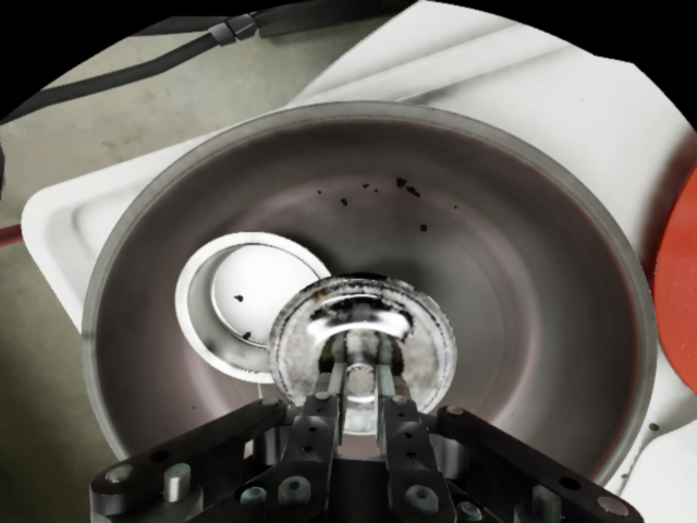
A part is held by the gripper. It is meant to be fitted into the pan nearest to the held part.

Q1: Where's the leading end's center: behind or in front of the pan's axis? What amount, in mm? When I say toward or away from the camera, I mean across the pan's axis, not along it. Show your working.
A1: Leading end at (360, 359), pan at (359, 405)
Gap along the axis ≈ 3.5 mm
Pushed straight in, it lands at (360, 355)
Its miss has a component of 50.2 px toward the viewer
Scale that way ≈ 1.54 px/mm
Offset = 50.2 / 1.54 = 32.6 mm
=> in front, 32.6 mm

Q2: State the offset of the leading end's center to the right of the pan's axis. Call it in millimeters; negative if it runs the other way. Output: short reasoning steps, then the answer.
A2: Leading end at (360, 359), pan at (359, 405)
Gap along the axis ≈ 3.5 mm
Pushed straight in, it lands at (360, 355)
Its miss has a component of 0.3 px to the right
Scale that way ≈ 1.85 px/mm
Offset = 0.3 / 1.85 = 0.2 mm
=> +0.2

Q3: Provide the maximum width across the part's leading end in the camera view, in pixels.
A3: 189 px

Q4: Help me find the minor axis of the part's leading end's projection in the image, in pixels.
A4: 161 px

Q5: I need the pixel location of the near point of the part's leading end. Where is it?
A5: (362, 271)

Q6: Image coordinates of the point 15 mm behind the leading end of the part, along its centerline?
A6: (360, 377)

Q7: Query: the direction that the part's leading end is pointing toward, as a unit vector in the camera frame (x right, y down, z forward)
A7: [0.04, -0.33, 0.94]

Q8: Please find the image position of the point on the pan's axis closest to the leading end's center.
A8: (359, 410)
